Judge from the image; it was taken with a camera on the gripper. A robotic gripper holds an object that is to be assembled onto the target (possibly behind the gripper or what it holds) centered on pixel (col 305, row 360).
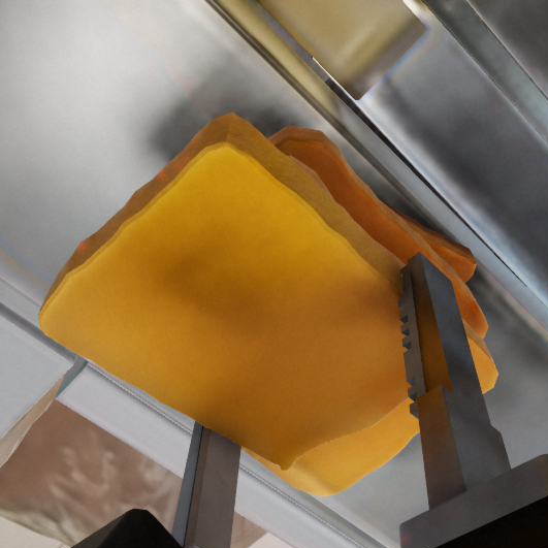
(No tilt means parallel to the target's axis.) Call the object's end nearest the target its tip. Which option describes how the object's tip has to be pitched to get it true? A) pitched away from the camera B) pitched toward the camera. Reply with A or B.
A
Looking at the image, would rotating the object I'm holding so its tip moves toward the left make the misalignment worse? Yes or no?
No
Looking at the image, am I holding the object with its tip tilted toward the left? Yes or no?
No
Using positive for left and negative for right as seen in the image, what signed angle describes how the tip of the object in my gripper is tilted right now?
-2°
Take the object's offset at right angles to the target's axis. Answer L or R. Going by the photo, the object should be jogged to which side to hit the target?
R
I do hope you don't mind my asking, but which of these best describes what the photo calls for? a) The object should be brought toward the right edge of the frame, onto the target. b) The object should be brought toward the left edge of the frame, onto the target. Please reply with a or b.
a
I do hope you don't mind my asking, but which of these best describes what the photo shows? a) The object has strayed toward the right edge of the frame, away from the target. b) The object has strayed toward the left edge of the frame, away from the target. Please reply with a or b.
b
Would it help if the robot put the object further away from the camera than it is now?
Yes
